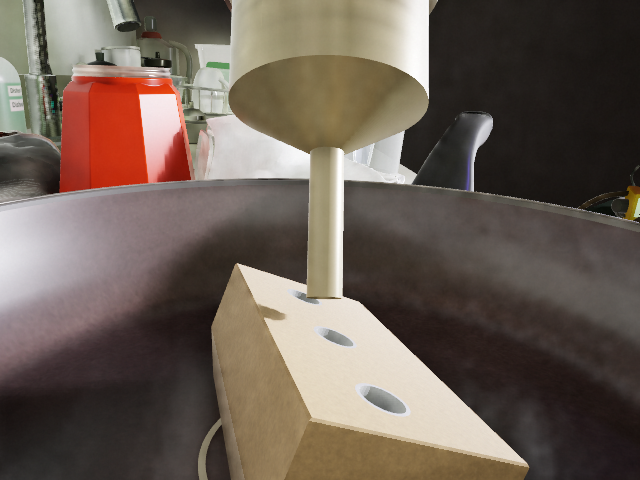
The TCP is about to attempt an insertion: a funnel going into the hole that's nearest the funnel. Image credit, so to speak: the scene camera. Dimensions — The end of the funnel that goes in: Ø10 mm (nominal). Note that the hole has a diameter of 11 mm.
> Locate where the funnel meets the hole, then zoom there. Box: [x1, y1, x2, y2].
[260, 160, 470, 370]
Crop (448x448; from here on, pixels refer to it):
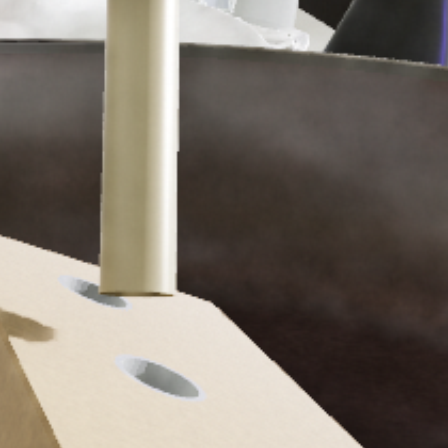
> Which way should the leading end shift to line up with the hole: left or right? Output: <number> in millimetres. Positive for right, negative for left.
+7
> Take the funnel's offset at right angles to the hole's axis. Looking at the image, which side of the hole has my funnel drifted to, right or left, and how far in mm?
Left, 7 mm
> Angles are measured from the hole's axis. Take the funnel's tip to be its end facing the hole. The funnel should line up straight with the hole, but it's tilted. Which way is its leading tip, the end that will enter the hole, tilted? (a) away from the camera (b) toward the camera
b
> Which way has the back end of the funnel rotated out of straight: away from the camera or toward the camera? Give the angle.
Away from the camera, 17°
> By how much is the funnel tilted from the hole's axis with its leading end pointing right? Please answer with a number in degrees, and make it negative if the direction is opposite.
+22
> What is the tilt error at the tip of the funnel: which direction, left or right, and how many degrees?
Right, 22°
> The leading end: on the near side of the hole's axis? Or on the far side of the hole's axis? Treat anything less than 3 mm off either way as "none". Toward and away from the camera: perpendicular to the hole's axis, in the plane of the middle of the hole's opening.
none
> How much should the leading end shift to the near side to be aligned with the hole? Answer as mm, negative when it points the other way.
+1
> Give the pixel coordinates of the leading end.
(137, 294)
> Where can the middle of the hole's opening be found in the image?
(160, 377)
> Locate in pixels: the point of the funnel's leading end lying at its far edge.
(140, 297)
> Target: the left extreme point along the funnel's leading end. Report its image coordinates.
(98, 293)
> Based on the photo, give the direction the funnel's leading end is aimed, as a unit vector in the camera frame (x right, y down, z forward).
[-0.02, 0.98, -0.19]
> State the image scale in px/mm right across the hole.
7.7
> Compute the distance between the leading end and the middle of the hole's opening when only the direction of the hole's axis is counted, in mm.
9
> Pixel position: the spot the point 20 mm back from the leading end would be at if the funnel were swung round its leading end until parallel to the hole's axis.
(194, 153)
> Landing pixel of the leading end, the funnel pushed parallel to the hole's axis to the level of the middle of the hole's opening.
(112, 355)
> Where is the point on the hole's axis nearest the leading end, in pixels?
(185, 316)
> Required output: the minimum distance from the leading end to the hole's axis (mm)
7
